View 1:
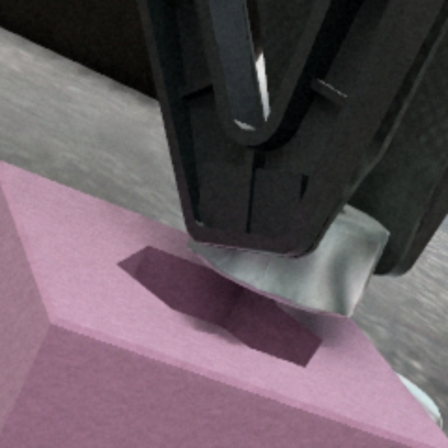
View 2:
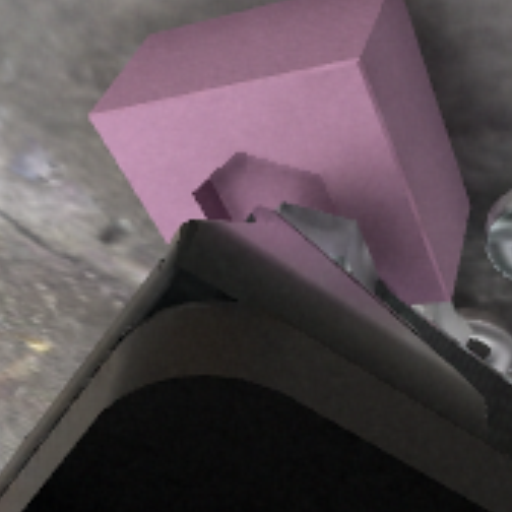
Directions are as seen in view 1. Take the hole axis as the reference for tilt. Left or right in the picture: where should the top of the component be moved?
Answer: Right

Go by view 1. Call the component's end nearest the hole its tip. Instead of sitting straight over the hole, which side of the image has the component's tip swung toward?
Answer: Right

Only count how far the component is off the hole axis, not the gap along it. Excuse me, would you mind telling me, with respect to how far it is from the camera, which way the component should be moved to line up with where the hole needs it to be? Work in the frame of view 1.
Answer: Nearer the camera

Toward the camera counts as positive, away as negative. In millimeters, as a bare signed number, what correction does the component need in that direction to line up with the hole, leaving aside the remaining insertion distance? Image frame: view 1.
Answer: 7

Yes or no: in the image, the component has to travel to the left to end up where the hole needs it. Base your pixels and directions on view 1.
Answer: Yes

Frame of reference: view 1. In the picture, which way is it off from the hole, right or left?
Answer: right

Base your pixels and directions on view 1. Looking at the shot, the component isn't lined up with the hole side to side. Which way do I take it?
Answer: Left

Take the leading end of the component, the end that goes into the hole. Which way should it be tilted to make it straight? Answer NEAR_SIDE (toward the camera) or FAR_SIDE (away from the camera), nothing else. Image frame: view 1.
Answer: FAR_SIDE

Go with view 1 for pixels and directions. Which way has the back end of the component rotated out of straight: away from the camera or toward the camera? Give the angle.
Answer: Away from the camera, 2.7°

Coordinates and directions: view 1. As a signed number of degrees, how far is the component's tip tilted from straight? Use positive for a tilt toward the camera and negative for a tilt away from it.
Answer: +2.7°
